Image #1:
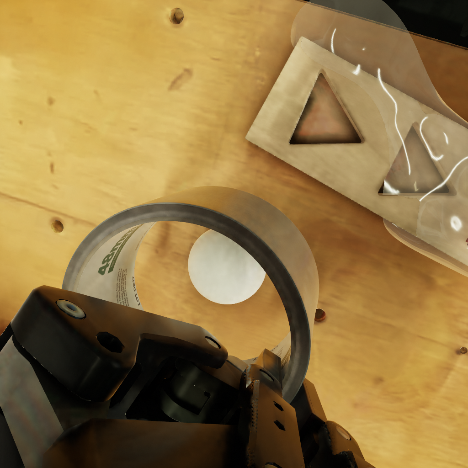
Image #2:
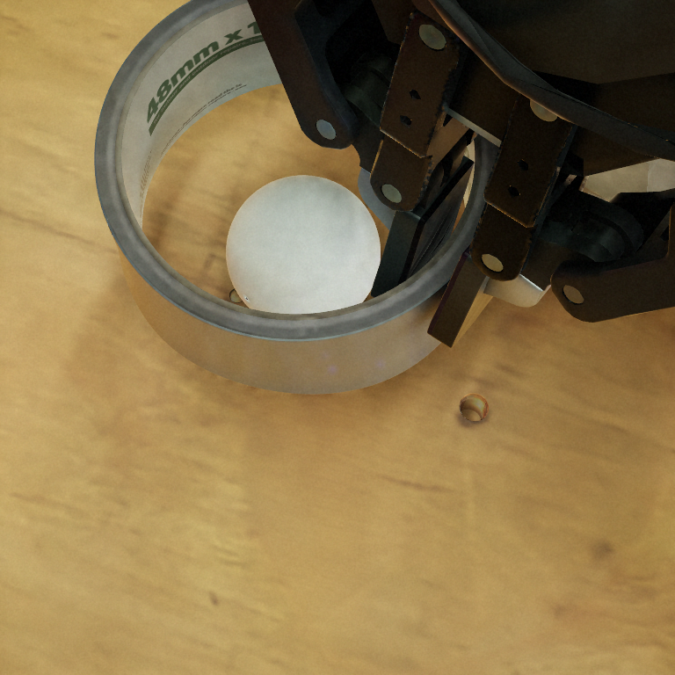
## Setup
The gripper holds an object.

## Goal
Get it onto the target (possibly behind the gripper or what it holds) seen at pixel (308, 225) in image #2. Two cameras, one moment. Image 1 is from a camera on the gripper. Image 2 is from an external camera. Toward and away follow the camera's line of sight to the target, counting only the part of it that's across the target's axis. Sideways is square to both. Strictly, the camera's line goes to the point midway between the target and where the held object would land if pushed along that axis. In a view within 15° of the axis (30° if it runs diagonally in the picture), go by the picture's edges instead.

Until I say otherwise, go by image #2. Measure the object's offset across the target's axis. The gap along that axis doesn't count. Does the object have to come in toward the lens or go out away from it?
out

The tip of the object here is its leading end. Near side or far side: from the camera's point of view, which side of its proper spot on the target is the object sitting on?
Near side

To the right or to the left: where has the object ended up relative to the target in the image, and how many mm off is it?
To the left, 1.3 mm

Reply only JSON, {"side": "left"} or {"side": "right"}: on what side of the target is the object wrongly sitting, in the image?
{"side": "left"}

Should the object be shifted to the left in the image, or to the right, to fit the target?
It should be shifted to the right.

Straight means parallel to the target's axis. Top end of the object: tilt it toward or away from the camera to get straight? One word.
away

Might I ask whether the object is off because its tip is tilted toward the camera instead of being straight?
No

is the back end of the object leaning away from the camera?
no

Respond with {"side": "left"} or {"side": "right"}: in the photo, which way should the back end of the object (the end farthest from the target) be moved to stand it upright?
{"side": "right"}

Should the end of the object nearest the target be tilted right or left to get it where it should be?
left
